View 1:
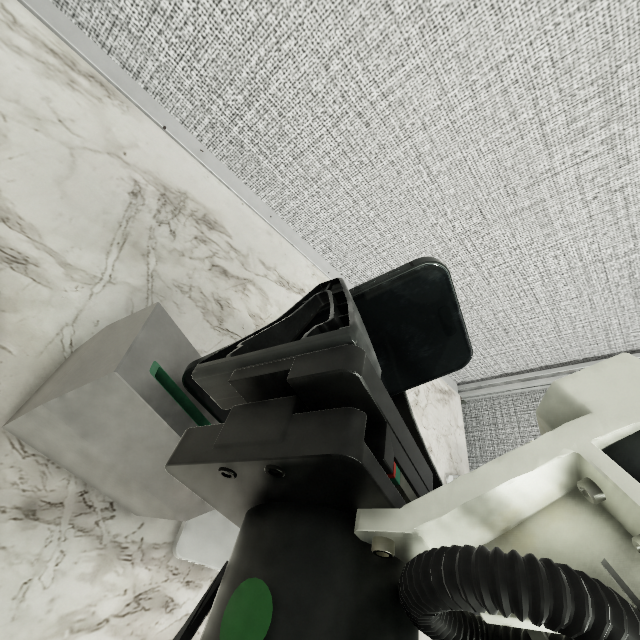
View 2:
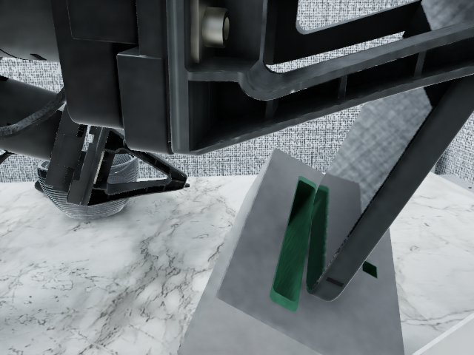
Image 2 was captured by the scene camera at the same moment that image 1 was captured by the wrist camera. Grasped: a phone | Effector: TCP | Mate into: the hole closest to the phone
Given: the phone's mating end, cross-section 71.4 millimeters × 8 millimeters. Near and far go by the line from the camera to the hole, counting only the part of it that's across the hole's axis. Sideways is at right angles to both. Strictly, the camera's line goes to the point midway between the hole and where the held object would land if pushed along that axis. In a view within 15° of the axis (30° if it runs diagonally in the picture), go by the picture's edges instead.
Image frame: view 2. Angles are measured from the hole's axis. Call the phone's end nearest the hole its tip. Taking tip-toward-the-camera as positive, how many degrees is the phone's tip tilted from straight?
2 degrees
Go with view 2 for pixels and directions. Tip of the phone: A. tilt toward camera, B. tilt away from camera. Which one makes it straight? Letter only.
B
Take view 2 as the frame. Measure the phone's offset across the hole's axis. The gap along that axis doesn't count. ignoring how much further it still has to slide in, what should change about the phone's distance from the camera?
make it farther
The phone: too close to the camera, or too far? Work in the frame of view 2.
Too close
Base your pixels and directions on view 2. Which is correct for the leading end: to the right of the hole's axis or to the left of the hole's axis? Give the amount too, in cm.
0.92 cm right
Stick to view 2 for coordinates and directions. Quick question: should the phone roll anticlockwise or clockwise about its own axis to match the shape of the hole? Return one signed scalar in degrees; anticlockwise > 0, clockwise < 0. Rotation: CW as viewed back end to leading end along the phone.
-1
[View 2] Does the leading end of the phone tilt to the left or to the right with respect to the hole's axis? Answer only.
right
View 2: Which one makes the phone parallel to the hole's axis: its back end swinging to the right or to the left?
right
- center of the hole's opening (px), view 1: x=197, y=417
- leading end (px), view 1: x=214, y=413
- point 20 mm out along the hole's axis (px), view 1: x=230, y=403
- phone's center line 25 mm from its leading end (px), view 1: x=251, y=397
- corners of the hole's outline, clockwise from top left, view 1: x=159, y=365, x=232, y=448, x=231, y=461, x=154, y=376
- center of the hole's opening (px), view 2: x=298, y=229
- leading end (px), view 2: x=317, y=243
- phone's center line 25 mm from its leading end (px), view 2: x=349, y=192
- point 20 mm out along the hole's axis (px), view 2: x=324, y=195
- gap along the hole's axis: 0.46 cm
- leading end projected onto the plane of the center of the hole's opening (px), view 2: x=311, y=250
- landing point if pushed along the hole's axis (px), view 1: x=207, y=416
